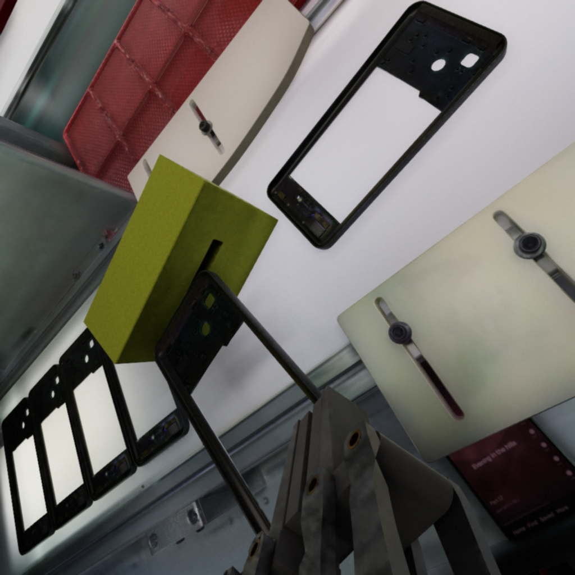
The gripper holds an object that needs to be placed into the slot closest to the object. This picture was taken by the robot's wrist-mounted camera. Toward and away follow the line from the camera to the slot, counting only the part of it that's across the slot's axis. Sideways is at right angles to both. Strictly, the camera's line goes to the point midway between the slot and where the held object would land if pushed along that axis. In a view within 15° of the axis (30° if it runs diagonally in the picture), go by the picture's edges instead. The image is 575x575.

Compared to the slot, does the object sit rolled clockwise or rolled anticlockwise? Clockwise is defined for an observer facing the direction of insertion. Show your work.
Across its leading end, its midline runs from (156, 348) to (203, 270)
Matched to the slot, that would run from (155, 348) to (204, 271)
So it's rolled about 2° anticlockwise
So: anticlockwise
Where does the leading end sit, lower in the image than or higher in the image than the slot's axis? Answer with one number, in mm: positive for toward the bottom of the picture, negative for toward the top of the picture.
17.4
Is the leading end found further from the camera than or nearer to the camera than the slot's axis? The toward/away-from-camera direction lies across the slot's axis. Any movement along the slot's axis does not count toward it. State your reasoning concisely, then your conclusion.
Leading end at (179, 311), slot at (193, 290)
Gap along the axis ≈ 7.3 mm
Pushed straight in, it lands at (173, 305)
Its miss has a component of 2.8 px nearer to the camera
Scale that way ≈ 0.94 px/mm
Offset = 2.8 / 0.94 = 3.0 mm
So: nearer
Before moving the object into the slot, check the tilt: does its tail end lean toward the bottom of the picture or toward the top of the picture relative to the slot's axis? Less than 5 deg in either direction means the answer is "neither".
down
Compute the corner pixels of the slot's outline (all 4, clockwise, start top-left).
(213, 238), (223, 242), (174, 337), (163, 337)
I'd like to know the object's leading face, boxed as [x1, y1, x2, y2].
[152, 270, 206, 348]
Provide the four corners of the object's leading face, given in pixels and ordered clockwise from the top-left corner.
(199, 270), (206, 271), (160, 348), (152, 348)
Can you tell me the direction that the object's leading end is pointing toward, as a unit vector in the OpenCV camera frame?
[-0.61, -0.59, 0.53]
